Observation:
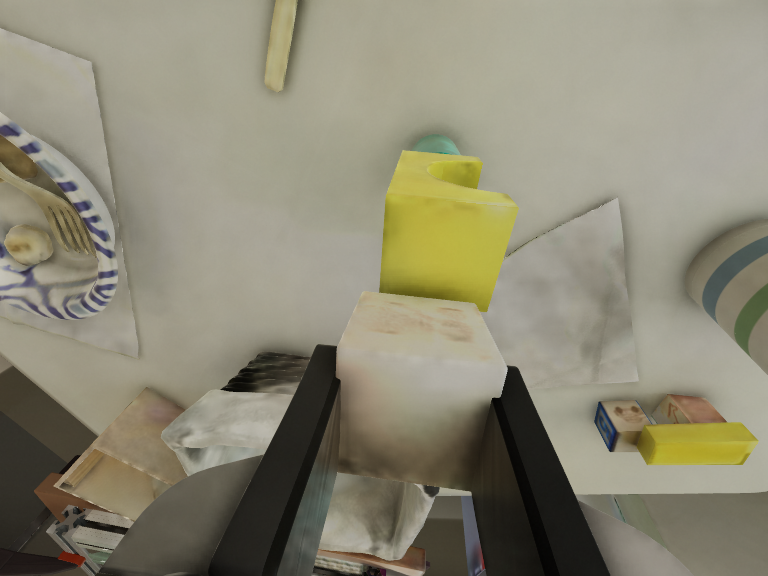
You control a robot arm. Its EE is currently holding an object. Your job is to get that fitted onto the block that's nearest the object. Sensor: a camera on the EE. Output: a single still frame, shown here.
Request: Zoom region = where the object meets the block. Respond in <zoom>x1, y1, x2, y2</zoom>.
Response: <zoom>260, 120, 660, 520</zoom>
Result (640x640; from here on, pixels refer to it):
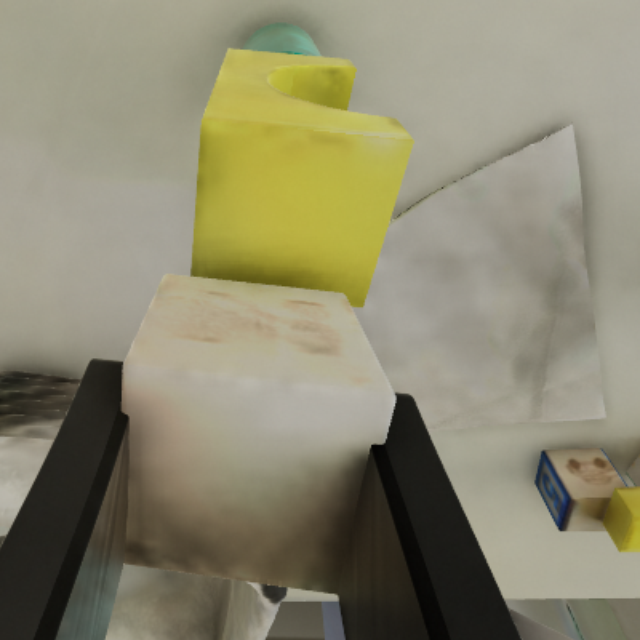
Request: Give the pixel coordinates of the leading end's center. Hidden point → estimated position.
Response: (243, 361)
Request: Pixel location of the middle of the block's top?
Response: (289, 222)
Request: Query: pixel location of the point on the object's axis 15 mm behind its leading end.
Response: (243, 416)
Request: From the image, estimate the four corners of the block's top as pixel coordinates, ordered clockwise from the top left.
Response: (200, 116), (416, 137), (363, 310), (188, 289)
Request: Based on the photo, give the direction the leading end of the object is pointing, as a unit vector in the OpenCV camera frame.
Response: [0.09, -0.33, 0.94]
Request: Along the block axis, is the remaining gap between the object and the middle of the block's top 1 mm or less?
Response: No
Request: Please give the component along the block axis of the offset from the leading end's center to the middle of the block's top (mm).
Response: 7.7
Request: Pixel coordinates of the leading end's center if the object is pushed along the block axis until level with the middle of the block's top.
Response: (245, 331)
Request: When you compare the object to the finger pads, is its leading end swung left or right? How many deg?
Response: 1° right
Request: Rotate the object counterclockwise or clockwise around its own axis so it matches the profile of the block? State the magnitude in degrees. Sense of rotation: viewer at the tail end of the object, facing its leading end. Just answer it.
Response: 0°
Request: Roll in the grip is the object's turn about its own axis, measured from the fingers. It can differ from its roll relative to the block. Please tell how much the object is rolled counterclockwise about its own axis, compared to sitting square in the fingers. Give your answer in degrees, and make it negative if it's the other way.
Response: -1
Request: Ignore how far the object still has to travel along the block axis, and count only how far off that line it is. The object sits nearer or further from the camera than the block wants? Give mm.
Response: Further, 21.6 mm.
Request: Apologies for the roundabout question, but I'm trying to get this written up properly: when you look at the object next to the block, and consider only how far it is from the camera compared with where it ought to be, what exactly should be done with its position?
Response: Move it closer to the camera
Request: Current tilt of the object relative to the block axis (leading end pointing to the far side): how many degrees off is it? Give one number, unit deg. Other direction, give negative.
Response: 13
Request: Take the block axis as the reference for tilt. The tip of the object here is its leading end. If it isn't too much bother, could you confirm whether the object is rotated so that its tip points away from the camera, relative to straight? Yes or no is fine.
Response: Yes
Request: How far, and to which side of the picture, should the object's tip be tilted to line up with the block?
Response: 2° to the right
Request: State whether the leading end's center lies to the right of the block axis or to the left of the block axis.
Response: Left
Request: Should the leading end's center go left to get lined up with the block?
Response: No
